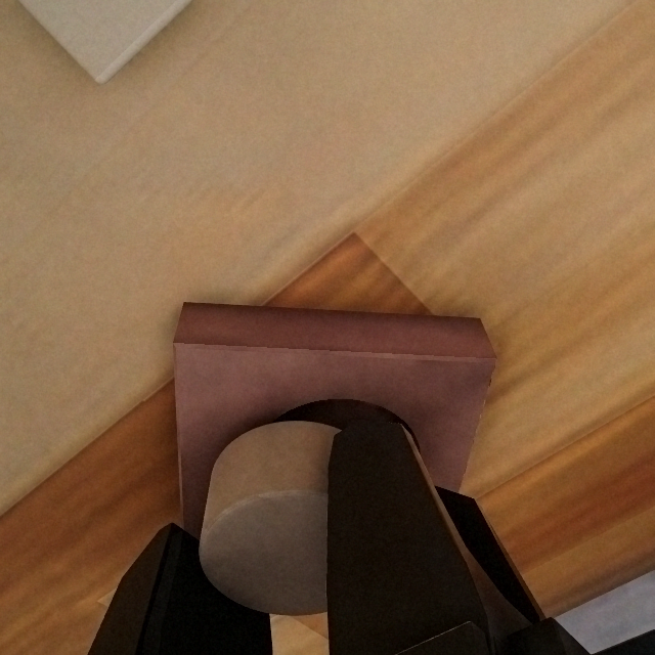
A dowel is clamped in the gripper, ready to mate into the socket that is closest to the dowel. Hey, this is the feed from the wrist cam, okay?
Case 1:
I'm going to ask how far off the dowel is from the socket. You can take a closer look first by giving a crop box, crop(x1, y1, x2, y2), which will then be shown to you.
crop(120, 255, 520, 655)
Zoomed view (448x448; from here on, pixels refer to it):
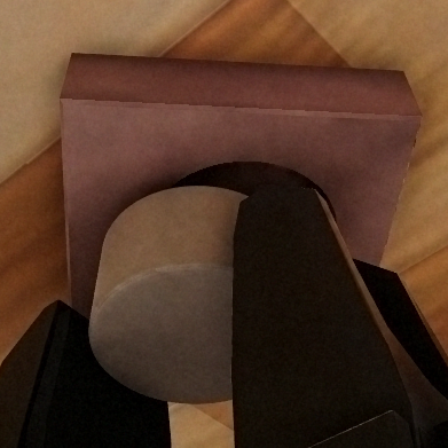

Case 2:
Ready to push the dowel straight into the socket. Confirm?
Not yet. Move the dowel 6.5 mm right. Then slide it straight in.
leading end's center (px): [198, 256]
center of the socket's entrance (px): [242, 234]
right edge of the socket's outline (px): [336, 230]
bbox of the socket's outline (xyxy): [147, 161, 336, 298]
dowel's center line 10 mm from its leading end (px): [196, 312]
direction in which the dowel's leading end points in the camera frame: [-0.02, -0.54, 0.84]
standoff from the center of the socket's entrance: 3.4 mm
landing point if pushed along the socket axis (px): [198, 238]
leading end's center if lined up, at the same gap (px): [243, 252]
